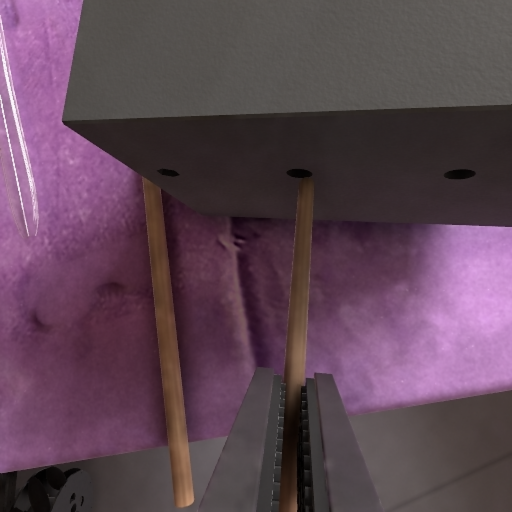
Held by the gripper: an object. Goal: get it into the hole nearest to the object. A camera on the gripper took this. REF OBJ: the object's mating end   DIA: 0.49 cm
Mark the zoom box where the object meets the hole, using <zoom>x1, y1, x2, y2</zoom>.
<zoom>230, 140, 360, 270</zoom>
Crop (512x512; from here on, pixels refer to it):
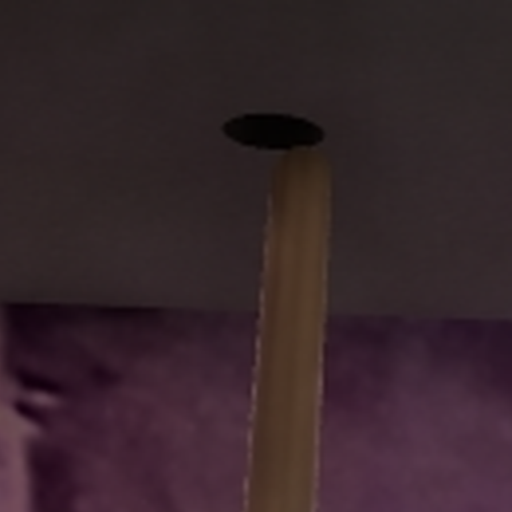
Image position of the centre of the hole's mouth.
[273, 132]
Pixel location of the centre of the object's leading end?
[303, 150]
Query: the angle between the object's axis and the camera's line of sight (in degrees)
71°
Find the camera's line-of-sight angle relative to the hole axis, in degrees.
70°
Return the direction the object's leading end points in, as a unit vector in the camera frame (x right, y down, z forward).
[0.08, -0.99, 0.13]
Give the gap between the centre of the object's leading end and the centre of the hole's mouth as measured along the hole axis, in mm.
1.9 mm
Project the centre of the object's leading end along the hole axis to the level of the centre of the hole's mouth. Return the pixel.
[305, 124]
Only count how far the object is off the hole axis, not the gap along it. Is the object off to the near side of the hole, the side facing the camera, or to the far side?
near
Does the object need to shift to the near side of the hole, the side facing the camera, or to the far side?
far
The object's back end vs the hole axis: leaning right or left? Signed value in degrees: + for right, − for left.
1
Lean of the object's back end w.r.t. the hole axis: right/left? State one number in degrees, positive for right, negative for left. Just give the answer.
1
